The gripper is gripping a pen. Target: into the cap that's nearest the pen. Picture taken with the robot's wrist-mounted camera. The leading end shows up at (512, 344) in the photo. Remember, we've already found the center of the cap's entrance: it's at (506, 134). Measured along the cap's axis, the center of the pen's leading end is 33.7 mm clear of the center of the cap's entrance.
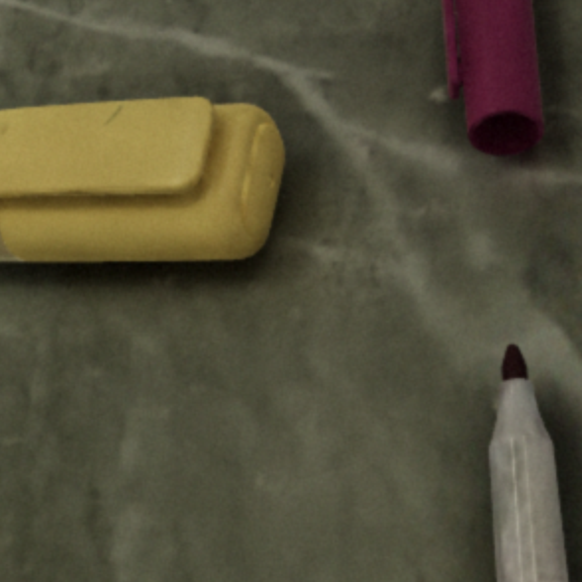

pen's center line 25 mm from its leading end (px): (528, 533)
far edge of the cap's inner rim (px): (507, 153)
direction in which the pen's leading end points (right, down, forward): [-0.07, -0.91, 0.40]
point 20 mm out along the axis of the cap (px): (517, 257)
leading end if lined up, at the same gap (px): (526, 349)
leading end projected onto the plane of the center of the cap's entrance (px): (492, 128)
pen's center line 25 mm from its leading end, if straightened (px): (529, 533)
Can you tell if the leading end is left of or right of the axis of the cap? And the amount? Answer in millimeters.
left, 1.8 mm
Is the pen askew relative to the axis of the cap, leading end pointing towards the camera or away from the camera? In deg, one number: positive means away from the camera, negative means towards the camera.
0
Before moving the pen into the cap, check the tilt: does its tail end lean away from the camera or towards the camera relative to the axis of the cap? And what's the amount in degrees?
0°
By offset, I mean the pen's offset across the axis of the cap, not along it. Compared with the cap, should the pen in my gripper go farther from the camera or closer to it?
It should go farther from the camera.
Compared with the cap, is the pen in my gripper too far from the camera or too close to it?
It's too close to the camera.
